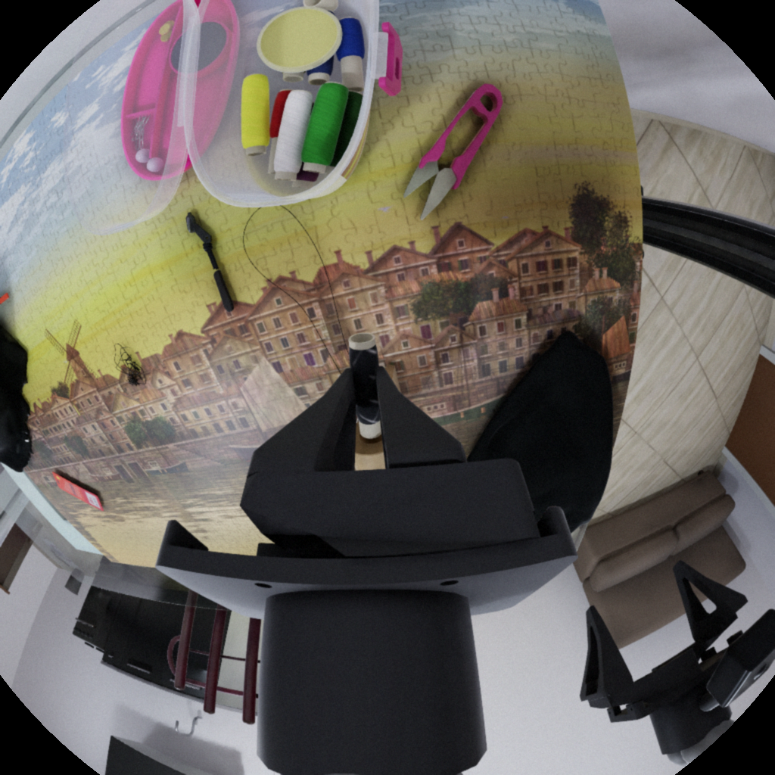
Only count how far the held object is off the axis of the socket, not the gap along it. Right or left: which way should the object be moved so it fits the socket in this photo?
right
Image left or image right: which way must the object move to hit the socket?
Image right
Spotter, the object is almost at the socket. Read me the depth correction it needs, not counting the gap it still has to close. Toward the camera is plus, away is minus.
-2 mm
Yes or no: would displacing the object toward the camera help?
No
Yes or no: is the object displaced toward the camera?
Yes
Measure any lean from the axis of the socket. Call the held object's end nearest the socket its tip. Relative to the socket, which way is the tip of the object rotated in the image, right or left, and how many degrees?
Left, 8.9 degrees
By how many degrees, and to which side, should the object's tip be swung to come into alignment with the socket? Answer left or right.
8.9 degrees, right
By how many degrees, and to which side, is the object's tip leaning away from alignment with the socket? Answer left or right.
8.9 degrees, left
